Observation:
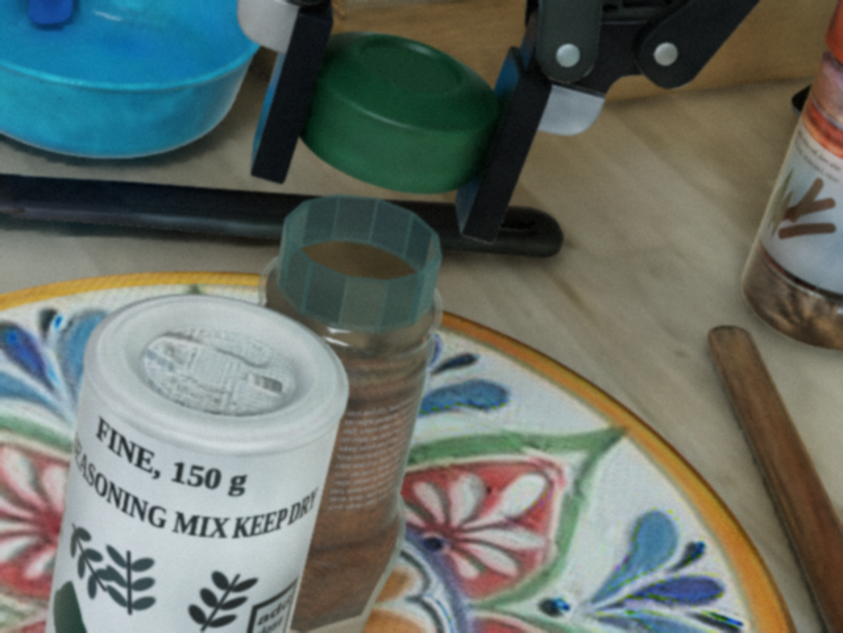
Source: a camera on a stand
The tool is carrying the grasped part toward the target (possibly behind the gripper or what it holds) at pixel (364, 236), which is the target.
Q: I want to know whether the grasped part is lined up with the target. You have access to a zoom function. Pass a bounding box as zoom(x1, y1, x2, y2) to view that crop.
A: zoom(210, 0, 570, 360)
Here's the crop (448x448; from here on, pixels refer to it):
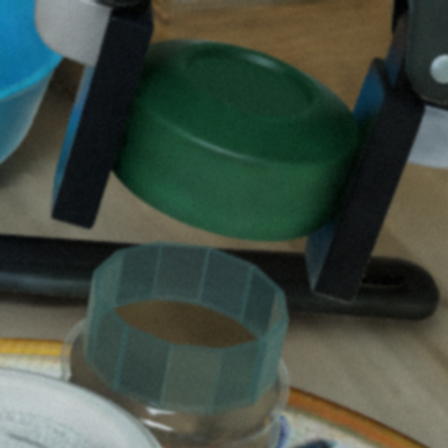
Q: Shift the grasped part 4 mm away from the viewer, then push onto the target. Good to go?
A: Not yet. That move goes the wrong way. Swing the grasped part's top 6 degrees to the left and 3 degrees toward the viewer, pivoting on its lower end. Move the grasped part 4 mm toward the viewer. Then push it straight on.
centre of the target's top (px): (191,294)
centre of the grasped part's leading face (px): (218,177)
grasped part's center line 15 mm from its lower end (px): (243,100)
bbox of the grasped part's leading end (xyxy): [104, 116, 331, 243]
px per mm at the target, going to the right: 5.8
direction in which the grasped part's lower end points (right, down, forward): [-0.29, 0.80, 0.52]
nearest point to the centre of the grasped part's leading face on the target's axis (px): (213,189)
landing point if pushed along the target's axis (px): (196,282)
